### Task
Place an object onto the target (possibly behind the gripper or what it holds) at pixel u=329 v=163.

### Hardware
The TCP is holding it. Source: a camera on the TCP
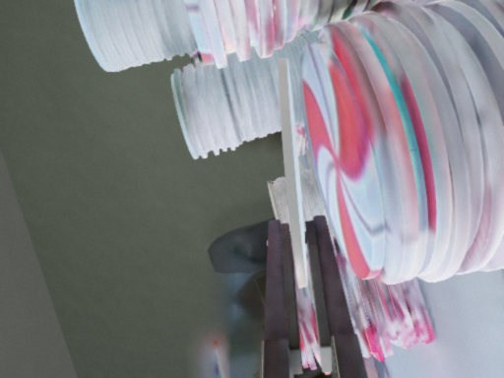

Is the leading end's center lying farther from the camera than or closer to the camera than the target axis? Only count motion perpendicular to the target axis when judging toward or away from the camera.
farther

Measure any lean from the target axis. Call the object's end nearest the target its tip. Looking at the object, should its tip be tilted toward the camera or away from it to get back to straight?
away

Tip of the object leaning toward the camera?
Yes

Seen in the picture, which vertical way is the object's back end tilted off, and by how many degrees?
Up, 9°

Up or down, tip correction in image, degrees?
Up 9°

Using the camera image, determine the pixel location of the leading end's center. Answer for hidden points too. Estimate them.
(298, 173)

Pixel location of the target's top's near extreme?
(359, 156)

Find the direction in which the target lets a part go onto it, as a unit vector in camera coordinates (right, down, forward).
[0.97, -0.24, 0.00]

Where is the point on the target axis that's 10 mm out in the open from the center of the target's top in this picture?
(306, 169)

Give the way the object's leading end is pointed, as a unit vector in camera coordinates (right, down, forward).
[0.99, -0.09, -0.13]

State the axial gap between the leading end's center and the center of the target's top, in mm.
13

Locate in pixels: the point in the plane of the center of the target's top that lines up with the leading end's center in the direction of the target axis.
(326, 166)
